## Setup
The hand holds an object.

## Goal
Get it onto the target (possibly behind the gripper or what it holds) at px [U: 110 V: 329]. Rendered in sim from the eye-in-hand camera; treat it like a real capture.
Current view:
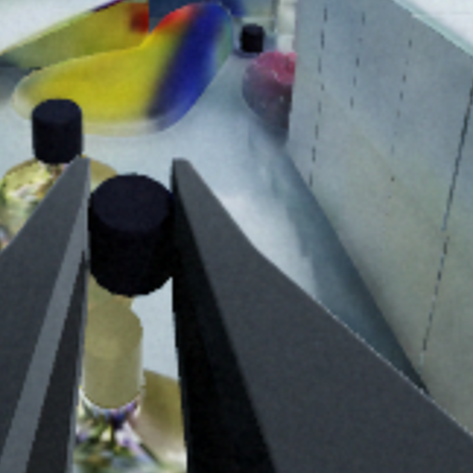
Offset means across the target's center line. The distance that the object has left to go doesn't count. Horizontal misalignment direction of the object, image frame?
right
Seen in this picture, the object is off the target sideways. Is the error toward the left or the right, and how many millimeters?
Toward the right, 3.9 mm
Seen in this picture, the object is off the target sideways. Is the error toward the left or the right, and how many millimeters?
Toward the right, 3.9 mm
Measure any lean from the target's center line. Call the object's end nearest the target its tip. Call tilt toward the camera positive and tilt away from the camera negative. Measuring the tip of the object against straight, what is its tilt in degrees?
-5°
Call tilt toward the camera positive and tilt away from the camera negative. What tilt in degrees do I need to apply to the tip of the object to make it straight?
+5°
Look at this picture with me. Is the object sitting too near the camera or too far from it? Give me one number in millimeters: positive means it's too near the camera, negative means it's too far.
-2.4 mm
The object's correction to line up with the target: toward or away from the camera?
Toward
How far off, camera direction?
2.4 mm too far from the camera.
